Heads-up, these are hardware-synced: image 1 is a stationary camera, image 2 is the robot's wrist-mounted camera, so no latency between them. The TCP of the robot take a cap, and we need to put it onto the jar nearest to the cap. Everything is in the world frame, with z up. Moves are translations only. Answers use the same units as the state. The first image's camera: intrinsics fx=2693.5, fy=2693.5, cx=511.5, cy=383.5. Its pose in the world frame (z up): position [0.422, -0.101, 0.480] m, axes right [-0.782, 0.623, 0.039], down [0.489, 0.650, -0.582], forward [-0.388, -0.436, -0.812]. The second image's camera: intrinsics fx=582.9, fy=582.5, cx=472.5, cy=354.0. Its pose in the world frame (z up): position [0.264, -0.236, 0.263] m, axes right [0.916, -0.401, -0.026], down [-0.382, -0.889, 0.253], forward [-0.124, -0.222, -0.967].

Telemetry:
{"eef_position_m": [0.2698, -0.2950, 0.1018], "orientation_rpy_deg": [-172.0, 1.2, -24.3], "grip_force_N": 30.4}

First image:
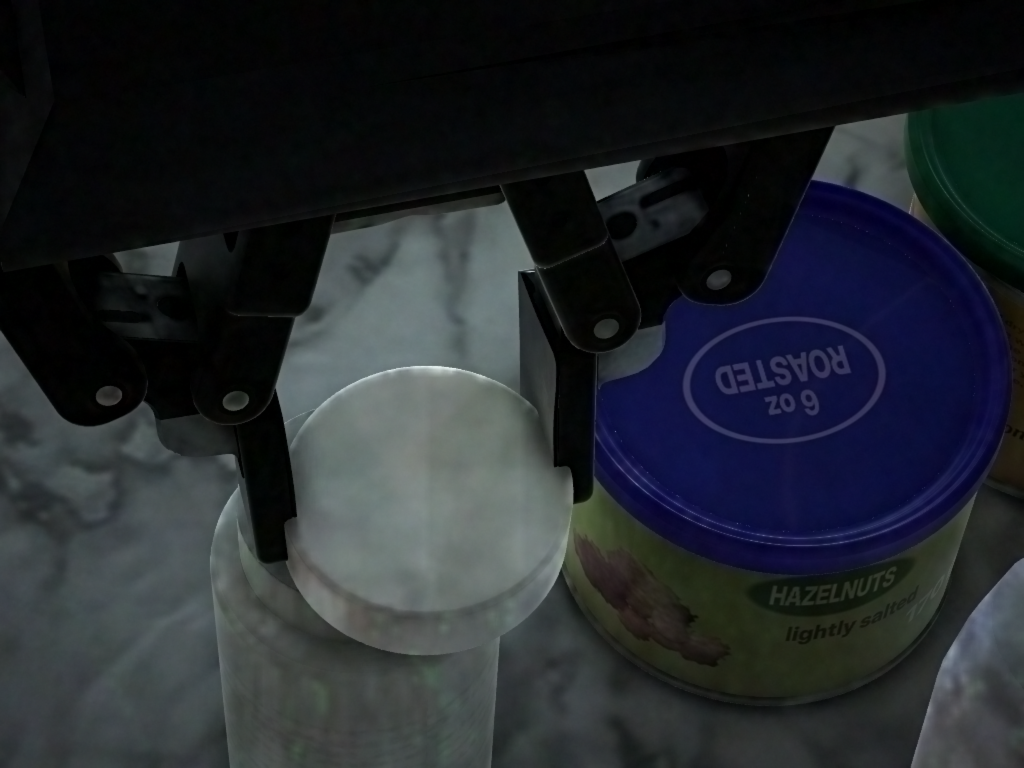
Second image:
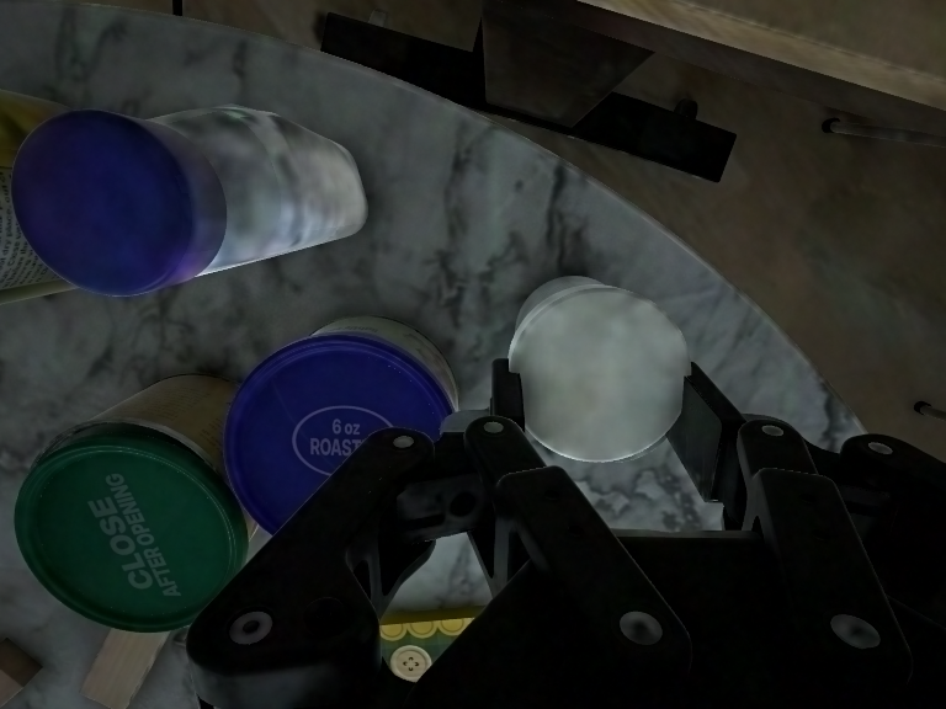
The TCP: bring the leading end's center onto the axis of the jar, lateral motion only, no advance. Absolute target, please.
[0.2730, -0.3095, 0.1018]
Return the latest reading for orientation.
[-172.0, 1.2, -24.3]
